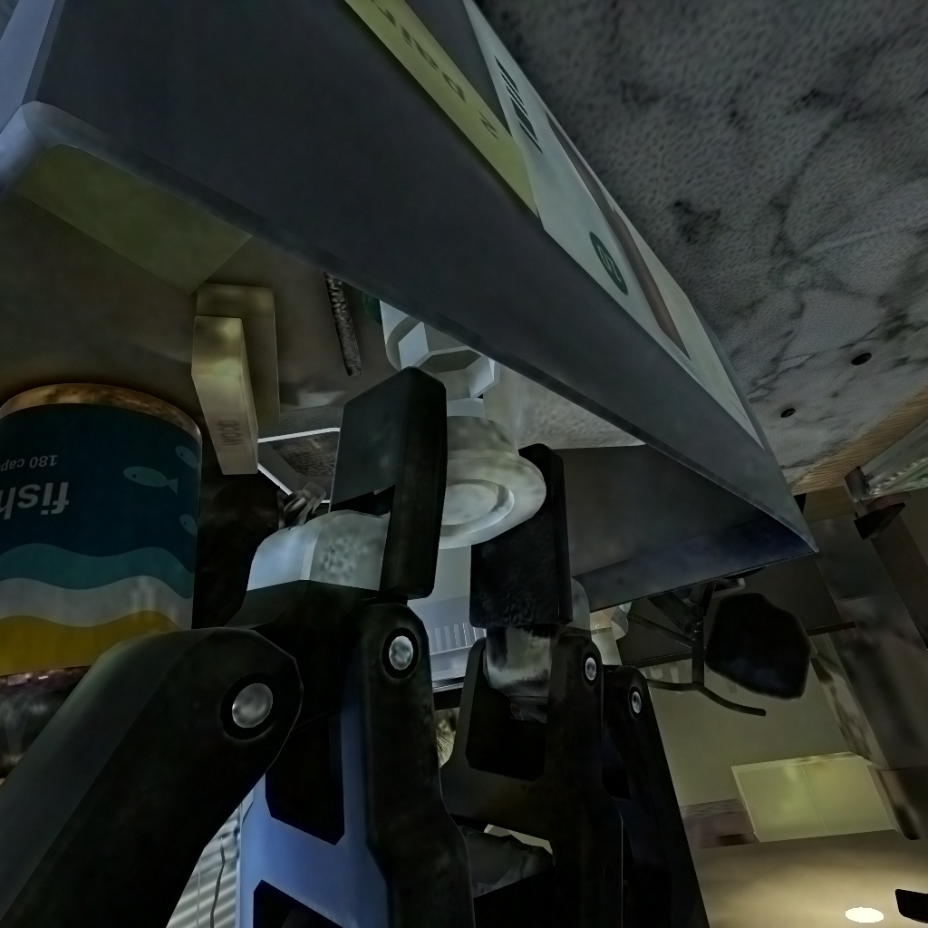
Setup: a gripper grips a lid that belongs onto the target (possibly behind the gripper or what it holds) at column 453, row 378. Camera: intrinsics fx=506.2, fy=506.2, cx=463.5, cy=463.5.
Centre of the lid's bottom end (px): [448, 458]
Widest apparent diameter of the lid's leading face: 138 px
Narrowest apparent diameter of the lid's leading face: 77 px
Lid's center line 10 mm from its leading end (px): [455, 500]
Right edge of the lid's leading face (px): [516, 446]
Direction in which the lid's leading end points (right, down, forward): [-0.16, -0.82, 0.54]
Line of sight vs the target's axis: 56 degrees
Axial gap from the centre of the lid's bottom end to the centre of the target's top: 19.8 mm
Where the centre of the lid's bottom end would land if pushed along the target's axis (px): [434, 379]
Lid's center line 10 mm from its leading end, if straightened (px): [456, 503]

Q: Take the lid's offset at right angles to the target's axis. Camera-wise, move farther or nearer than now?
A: Farther

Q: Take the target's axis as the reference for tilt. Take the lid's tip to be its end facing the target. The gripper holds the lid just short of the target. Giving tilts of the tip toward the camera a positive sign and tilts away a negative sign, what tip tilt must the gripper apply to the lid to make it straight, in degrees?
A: +9°

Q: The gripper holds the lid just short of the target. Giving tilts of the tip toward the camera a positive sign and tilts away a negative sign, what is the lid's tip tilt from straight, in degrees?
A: -9°

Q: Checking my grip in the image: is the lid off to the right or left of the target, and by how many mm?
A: Left, 4.0 mm
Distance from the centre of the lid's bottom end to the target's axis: 4.1 mm
